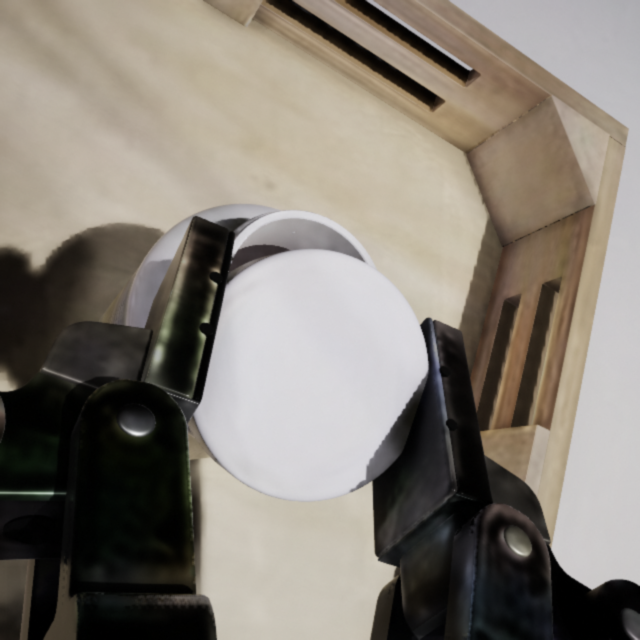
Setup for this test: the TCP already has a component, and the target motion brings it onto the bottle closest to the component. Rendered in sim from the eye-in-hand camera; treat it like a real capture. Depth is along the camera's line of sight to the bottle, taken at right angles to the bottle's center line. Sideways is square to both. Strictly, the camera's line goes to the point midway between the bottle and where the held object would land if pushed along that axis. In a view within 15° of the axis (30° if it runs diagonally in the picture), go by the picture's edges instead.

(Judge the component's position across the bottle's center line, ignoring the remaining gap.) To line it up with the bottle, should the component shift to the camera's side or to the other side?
the other side
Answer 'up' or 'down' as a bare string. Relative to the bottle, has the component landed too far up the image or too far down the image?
down
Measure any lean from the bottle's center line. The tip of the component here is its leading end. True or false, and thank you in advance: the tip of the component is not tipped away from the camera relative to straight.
False
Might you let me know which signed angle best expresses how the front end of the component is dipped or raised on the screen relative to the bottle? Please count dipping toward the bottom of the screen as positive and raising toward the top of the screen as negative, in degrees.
-7.6°
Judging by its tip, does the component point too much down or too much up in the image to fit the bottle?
up
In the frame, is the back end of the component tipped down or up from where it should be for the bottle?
down
